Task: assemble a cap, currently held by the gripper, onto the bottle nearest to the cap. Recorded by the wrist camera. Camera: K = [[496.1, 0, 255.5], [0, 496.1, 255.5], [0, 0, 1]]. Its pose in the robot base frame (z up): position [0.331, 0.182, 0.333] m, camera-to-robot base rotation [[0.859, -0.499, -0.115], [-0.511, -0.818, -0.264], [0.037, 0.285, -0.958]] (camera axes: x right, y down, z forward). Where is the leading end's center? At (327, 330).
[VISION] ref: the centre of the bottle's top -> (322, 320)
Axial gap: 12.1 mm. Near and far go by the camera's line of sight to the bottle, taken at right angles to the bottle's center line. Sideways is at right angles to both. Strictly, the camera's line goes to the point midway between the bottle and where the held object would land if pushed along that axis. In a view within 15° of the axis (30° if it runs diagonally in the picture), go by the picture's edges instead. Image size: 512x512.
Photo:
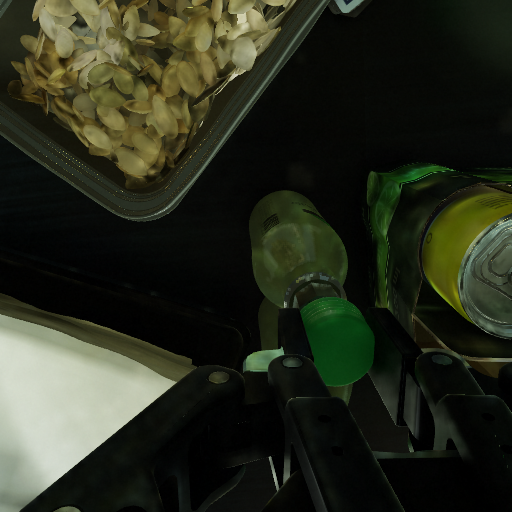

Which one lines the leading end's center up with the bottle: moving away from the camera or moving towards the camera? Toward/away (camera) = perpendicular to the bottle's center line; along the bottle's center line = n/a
away

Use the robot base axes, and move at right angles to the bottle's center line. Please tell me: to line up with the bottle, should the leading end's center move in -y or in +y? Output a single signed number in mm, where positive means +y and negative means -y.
-1.6

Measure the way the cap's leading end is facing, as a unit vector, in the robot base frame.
[-0.02, -0.03, -1.00]

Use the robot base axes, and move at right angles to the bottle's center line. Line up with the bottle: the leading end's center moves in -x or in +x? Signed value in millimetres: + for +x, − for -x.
-0.7

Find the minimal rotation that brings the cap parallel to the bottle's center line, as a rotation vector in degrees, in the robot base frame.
[2, -1, 0]

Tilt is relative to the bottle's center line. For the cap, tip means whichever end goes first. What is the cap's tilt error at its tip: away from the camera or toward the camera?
The tip is off by 2° away from the camera.

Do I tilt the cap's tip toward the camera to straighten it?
Yes.

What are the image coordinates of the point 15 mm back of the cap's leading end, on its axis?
(336, 348)

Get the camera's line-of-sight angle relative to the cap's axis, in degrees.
25°

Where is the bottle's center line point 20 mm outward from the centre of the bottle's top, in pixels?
(332, 344)

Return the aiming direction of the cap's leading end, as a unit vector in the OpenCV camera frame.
[-0.04, -0.24, 0.97]

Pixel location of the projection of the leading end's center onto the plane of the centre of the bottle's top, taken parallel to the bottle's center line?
(322, 316)
